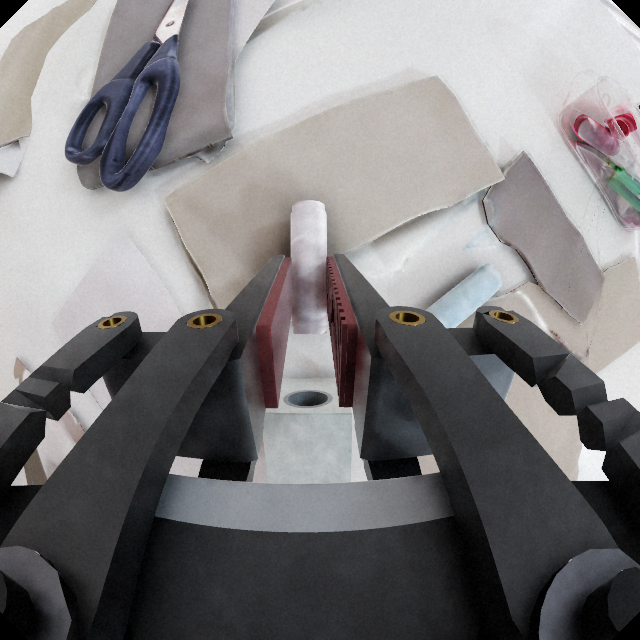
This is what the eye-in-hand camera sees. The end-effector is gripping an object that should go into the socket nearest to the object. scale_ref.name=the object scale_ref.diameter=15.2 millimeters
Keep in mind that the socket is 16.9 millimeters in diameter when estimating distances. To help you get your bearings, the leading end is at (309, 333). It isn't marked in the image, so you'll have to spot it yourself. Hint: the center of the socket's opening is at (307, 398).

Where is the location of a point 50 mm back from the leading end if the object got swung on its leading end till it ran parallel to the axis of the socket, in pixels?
(307, 213)
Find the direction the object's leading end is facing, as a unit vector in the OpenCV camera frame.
[0.01, 1.00, 0.03]
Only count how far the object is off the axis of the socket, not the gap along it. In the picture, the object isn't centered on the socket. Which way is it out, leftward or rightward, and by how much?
Rightward, 1.7 mm
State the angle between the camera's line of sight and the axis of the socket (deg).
68°
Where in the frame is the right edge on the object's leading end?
(326, 333)
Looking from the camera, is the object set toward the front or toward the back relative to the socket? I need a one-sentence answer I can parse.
It is set toward the back.
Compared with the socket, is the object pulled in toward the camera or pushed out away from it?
Pushed out
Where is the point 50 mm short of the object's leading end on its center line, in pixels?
(308, 215)
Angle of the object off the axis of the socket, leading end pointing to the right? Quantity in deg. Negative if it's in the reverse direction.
-1
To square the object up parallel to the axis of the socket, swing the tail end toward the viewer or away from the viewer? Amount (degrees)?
Toward, 5°
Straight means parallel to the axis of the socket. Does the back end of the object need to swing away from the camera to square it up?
No
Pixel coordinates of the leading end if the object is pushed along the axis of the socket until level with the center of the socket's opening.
(311, 393)
